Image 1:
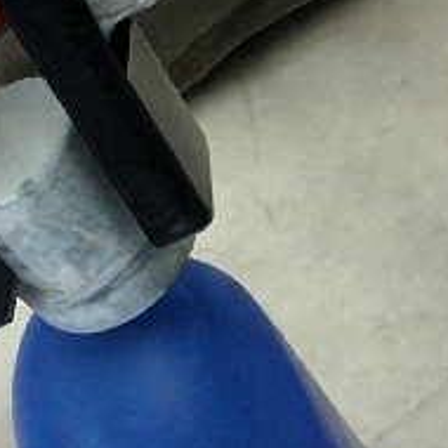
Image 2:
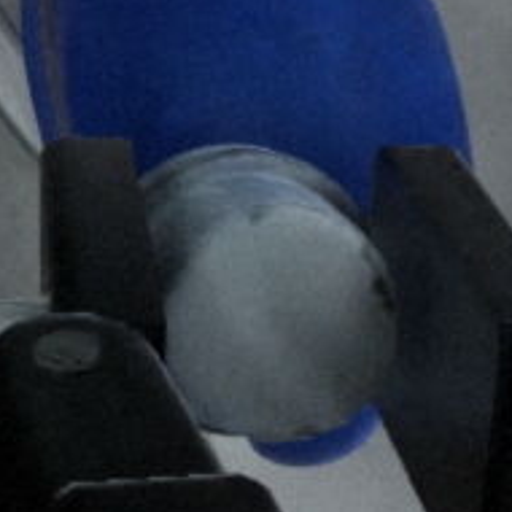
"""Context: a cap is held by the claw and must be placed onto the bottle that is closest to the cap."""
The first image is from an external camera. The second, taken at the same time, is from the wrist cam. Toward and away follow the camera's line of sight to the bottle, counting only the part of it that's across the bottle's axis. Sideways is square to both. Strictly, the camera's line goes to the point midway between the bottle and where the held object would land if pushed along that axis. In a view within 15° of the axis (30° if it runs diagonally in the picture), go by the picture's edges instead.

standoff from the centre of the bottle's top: 5.8 mm
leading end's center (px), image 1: (113, 247)
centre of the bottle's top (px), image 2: (303, 235)

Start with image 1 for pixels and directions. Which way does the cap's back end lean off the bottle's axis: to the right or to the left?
left

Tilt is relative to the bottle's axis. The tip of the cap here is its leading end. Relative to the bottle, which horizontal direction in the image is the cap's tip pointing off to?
Right
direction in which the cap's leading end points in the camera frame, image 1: [0.48, 0.53, 0.70]
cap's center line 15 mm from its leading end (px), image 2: (259, 307)
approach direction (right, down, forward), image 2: [0.03, -0.19, 0.98]

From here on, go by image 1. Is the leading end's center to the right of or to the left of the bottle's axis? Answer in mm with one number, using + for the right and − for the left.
+8.1
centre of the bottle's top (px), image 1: (85, 314)
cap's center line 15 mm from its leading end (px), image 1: (48, 183)
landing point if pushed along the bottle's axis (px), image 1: (134, 275)

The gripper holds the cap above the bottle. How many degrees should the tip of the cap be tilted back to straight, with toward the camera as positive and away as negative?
+5°

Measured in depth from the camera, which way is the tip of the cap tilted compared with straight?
Away from the camera
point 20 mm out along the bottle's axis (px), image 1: (6, 214)
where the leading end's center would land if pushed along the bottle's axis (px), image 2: (222, 267)
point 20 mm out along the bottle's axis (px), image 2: (335, 290)
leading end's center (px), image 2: (228, 283)

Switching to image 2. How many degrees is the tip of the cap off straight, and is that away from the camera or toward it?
4°, away from the camera

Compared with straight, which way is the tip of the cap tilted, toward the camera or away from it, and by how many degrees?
Away from the camera, 4°
